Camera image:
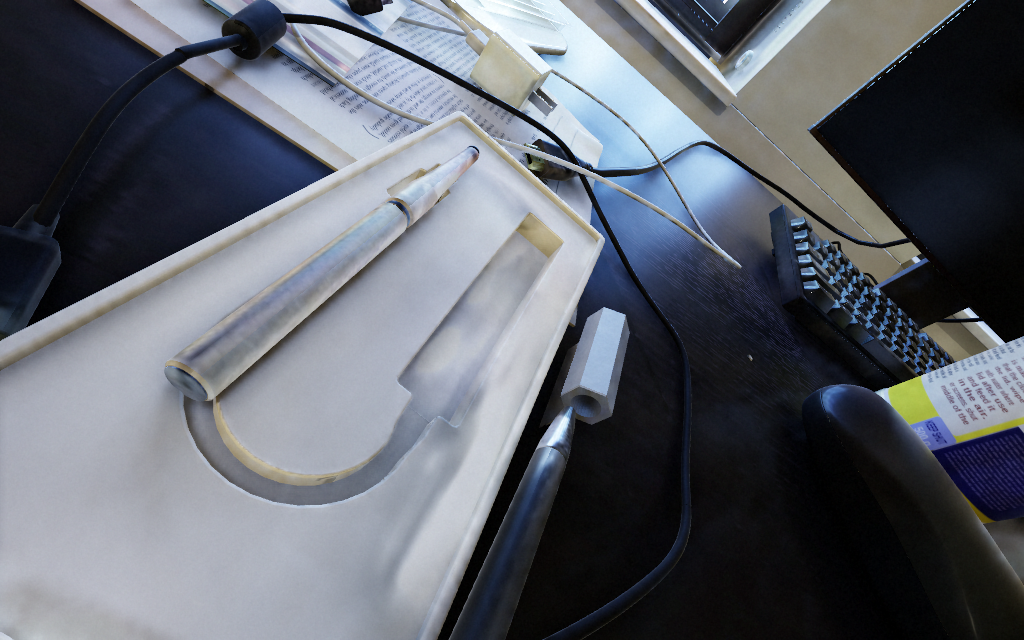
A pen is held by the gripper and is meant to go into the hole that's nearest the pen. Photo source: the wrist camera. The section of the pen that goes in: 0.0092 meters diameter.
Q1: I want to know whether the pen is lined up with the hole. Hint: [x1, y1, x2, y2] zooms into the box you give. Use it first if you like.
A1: [490, 350, 640, 500]
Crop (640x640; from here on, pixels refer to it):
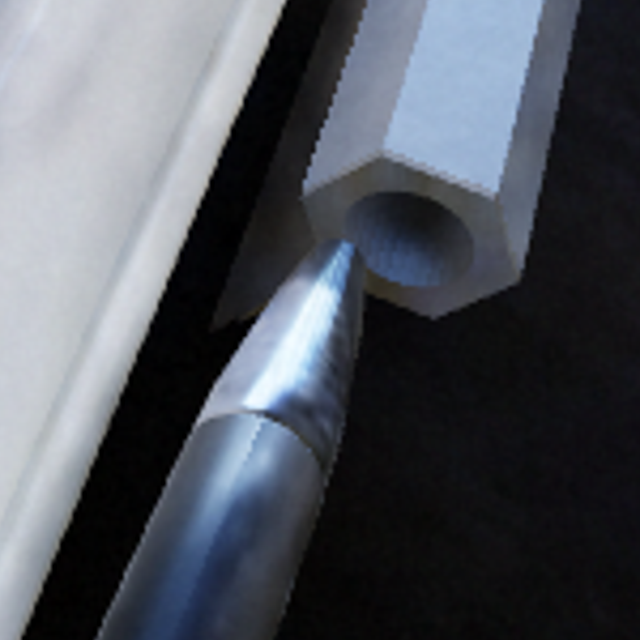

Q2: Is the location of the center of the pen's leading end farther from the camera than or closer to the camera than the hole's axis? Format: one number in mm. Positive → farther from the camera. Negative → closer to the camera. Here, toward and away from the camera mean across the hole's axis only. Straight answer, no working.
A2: -0.6

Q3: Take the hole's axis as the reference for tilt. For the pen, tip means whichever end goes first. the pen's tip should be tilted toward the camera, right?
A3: yes

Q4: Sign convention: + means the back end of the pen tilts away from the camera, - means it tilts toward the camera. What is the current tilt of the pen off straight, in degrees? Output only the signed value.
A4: -9.4
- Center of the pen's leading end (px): (338, 261)
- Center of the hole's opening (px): (408, 239)
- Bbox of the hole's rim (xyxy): [342, 191, 475, 286]
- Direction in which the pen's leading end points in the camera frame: [0.35, -0.43, 0.83]
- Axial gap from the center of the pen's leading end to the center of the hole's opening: 4.6 mm
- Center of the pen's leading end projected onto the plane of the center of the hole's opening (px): (352, 215)
